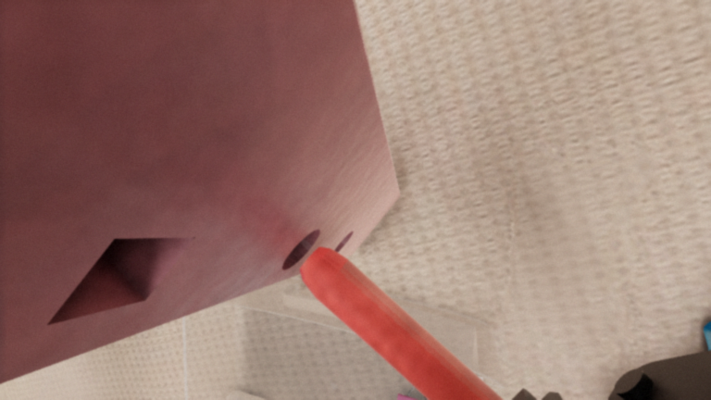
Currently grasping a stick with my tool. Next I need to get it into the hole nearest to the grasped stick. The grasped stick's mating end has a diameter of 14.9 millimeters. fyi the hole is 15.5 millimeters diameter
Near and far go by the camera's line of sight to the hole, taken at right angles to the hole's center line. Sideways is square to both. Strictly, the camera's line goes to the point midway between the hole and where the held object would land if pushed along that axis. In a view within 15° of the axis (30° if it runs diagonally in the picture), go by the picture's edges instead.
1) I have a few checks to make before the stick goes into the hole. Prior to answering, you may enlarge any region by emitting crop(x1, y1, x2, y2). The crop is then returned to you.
crop(250, 120, 490, 360)
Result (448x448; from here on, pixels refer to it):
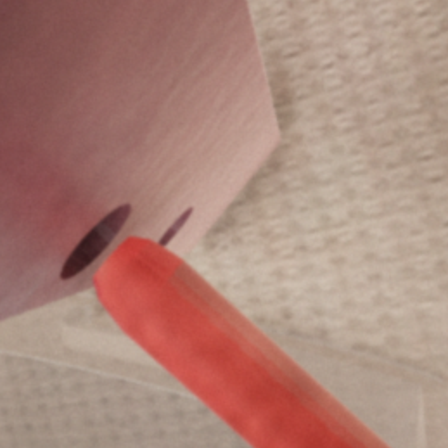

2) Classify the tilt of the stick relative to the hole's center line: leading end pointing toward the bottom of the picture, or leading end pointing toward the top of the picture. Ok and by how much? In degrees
up, 0.6 deg

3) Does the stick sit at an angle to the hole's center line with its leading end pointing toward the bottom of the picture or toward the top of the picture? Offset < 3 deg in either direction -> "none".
none

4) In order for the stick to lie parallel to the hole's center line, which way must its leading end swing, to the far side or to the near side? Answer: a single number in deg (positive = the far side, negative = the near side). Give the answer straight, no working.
6.9

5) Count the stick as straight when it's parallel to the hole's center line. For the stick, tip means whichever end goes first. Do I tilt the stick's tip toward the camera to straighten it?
No.

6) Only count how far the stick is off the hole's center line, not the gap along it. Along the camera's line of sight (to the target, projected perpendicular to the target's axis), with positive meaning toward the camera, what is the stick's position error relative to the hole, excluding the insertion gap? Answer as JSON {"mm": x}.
{"mm": -4}

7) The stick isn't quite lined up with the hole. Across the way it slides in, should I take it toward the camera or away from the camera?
toward
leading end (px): (111, 256)
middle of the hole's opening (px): (97, 241)
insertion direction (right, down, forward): [-0.76, -0.62, 0.21]
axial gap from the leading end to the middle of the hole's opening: 3 mm
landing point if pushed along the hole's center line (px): (100, 245)
